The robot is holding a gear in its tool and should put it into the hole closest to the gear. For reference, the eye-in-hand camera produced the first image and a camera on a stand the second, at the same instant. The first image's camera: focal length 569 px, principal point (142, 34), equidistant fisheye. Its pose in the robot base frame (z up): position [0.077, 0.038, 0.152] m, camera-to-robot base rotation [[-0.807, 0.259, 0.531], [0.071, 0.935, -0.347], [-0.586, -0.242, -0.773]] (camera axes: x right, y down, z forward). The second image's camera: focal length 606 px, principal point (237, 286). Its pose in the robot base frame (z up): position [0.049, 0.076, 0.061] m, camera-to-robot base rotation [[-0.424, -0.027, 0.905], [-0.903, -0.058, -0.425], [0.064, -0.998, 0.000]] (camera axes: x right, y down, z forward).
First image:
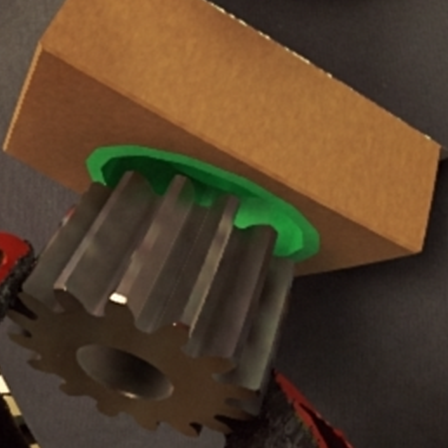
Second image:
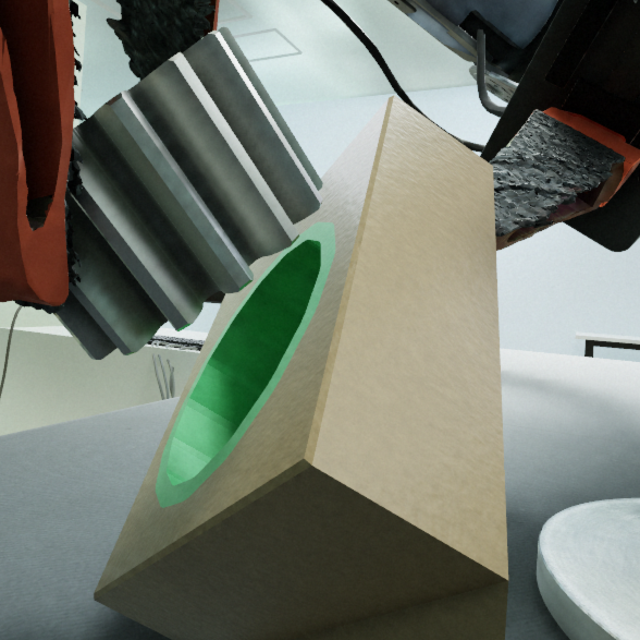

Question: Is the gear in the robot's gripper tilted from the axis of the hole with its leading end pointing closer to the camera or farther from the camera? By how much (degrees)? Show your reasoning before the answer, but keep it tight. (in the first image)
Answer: If it were straight, the gear would be seen about 77° from end-on
It's seen about 53° from end-on
Its rear end leans 77 - 53 = 24° closer to the camera, so its leading end points farther from the camera
So: Farther, 24 degrees

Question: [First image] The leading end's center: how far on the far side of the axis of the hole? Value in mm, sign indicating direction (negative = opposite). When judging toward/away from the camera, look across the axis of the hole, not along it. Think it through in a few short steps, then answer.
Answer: The first image: leading end at (178, 259), hole at (199, 212)
The second image: leading end at (202, 264), hole at (239, 355)
Let g be the gap along the axis, d the offset away from the first image's camera, and s the offset to the right in the first image
s ≈ -0.3 mm
In the first image it looks 9.3 mm out along the axis: 0.95 g + 0.32 d = 9.3
In the second image it looks -8.7 mm across the axis (down is positive): 0.85 d + 0.53 s = -8.7
Solving: g = 13.2 mm, d = -10.0 mm
So: -10.0
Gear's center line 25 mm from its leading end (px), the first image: (124, 373)
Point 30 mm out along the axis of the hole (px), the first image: (140, 347)
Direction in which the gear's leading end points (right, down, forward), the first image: [0.37, -0.45, 0.82]
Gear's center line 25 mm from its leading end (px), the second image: (97, 119)
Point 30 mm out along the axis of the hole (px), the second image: (74, 255)
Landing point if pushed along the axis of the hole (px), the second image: (275, 310)
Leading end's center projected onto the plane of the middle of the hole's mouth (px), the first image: (204, 196)

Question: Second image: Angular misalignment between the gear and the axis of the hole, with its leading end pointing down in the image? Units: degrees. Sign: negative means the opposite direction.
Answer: 21

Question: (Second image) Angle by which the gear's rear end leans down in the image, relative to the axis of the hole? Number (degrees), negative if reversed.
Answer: -21
